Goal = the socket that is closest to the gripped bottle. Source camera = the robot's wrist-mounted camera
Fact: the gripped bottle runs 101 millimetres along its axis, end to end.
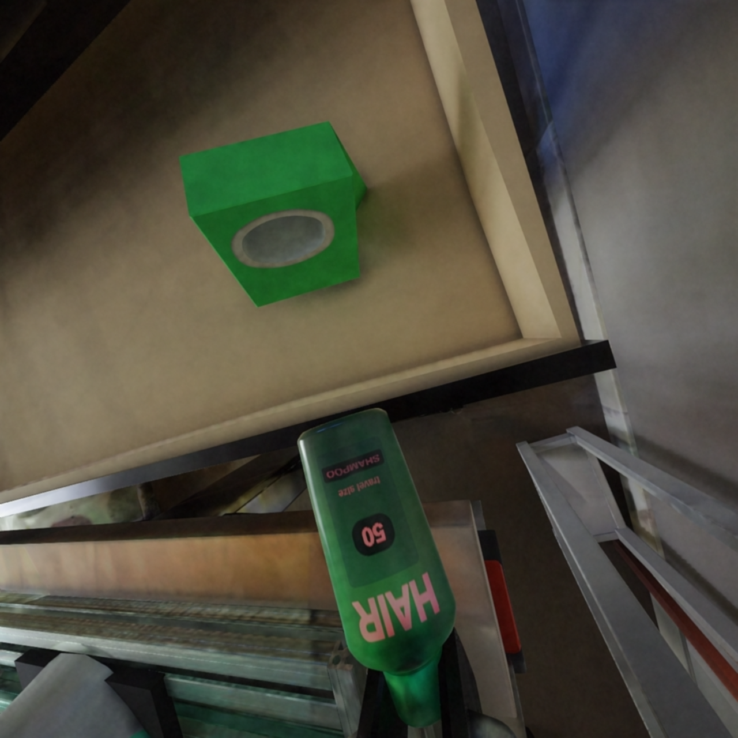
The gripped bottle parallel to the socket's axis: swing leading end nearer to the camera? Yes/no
no
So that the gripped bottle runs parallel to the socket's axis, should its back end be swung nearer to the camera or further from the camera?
nearer
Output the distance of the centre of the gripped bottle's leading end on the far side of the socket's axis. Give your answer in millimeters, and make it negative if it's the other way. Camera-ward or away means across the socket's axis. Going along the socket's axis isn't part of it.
3
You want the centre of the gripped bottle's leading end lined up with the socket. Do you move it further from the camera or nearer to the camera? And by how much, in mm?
3 mm nearer
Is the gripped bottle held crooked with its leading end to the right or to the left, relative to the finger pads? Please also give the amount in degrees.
1° right
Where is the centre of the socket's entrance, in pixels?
[285, 241]
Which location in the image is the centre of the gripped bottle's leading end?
[340, 420]
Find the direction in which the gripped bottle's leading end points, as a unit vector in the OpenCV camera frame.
[-0.32, -0.92, 0.24]
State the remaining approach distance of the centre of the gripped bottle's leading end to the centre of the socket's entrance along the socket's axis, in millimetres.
102 mm
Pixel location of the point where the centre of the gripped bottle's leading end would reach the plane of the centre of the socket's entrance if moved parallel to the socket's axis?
[286, 245]
